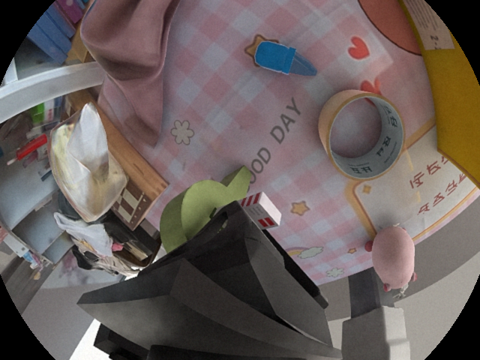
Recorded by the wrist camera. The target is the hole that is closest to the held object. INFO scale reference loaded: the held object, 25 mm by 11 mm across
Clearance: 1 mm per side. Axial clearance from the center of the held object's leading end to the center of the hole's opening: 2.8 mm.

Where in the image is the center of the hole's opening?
(222, 222)
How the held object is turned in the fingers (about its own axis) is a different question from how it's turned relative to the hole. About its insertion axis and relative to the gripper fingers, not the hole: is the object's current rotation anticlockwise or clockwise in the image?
anticlockwise
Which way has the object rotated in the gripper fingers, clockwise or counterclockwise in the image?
Counterclockwise
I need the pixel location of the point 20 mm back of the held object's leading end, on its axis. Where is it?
(242, 217)
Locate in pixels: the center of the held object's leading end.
(224, 222)
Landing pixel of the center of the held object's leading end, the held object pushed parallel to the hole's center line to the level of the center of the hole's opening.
(222, 223)
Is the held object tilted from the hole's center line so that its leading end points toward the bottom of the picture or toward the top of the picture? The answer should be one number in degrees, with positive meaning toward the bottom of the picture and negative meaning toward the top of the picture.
-5
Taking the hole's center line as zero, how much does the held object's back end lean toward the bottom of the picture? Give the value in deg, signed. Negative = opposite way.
5
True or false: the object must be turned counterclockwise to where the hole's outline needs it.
False
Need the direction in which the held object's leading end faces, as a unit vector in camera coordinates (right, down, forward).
[-0.73, 0.33, 0.60]
